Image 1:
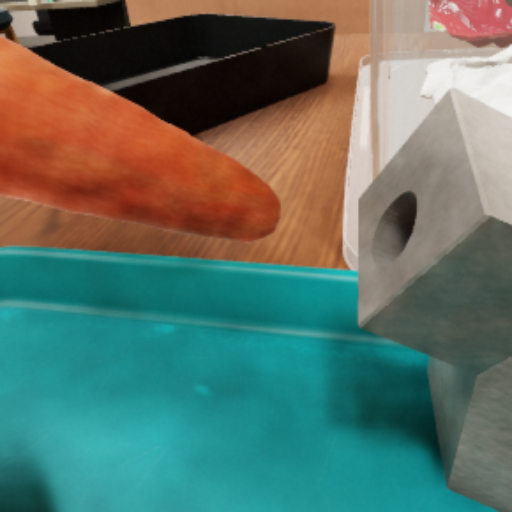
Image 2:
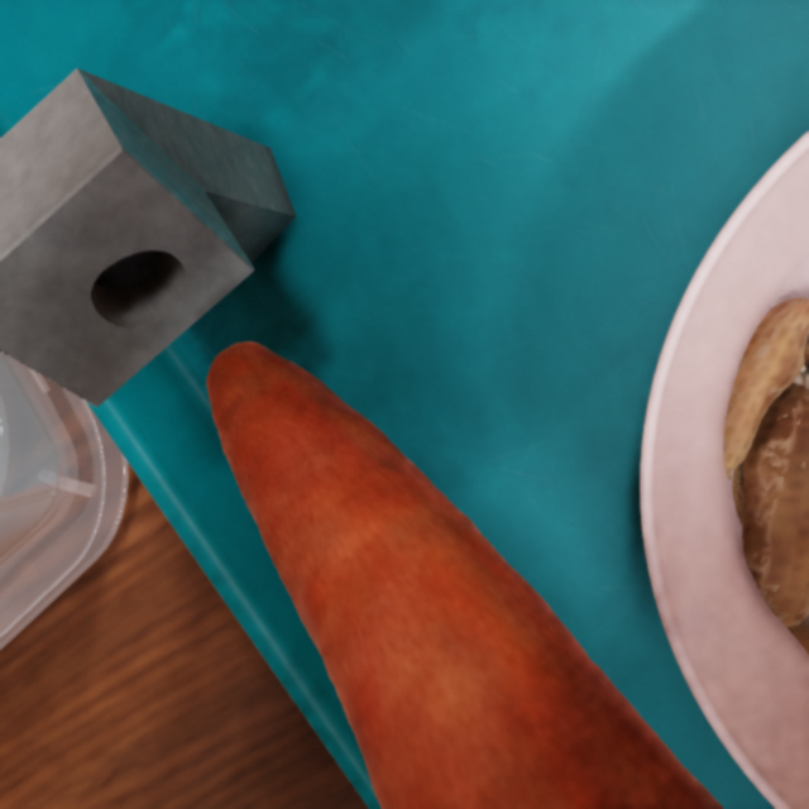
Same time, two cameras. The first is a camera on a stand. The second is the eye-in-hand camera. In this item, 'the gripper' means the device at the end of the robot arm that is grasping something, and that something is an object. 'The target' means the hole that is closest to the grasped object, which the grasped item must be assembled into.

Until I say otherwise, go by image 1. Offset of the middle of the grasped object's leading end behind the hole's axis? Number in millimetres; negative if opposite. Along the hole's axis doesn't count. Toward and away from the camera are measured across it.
-2.0
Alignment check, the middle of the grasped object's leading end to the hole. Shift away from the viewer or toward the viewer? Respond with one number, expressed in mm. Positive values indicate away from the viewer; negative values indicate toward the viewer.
+2.0
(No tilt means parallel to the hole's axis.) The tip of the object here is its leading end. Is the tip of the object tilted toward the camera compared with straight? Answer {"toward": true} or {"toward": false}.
{"toward": false}
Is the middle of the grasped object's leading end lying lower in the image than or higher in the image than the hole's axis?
Lower
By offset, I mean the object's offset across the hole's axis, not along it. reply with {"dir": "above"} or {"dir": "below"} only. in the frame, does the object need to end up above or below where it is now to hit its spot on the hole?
{"dir": "above"}
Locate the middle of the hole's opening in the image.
[393, 228]
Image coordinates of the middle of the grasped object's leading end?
[279, 223]
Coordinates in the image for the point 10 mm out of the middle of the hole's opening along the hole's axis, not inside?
[341, 205]
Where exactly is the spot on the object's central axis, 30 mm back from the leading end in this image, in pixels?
[95, 144]
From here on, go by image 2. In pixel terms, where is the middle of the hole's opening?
[140, 289]
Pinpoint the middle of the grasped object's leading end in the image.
[231, 356]
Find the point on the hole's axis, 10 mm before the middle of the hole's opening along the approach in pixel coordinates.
[161, 331]
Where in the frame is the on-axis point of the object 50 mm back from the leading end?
[411, 637]
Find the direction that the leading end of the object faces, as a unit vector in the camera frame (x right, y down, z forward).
[-0.48, -0.59, 0.66]
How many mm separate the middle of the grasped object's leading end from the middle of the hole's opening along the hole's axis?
18.9 mm
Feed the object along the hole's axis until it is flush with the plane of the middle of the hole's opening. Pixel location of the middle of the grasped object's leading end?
[187, 277]
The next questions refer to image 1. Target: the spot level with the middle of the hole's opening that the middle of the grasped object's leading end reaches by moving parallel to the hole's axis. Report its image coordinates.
[381, 267]
